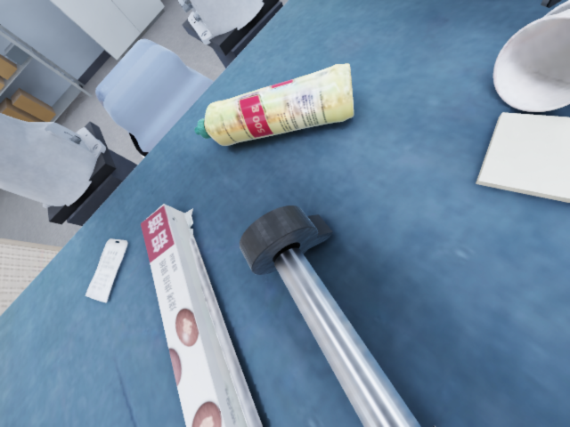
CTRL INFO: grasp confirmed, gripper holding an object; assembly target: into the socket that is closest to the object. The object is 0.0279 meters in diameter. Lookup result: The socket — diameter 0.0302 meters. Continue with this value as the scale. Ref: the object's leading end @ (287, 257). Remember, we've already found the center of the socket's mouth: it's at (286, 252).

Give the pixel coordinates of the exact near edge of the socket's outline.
(283, 247)

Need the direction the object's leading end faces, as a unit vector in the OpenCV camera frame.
[-0.47, -0.65, 0.60]

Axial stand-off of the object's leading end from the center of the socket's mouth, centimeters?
0.39 cm

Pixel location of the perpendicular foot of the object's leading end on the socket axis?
(288, 255)

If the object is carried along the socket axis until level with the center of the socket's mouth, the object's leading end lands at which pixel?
(285, 254)

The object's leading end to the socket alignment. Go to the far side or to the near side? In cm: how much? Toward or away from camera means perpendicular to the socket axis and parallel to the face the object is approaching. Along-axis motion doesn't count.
Unclear from this view: somewhere between 0.60 cm to the near side and 0.60 cm to the far side. I'd look again from closer, or from another side.

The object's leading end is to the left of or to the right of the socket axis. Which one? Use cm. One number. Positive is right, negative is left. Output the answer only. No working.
-0.18

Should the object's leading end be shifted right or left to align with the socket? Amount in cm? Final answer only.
right, 0.18 cm

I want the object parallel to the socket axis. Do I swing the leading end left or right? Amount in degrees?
0 deg

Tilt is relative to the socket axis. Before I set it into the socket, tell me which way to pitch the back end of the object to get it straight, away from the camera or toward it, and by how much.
Away from the camera by 8°

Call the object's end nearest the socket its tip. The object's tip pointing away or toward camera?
away
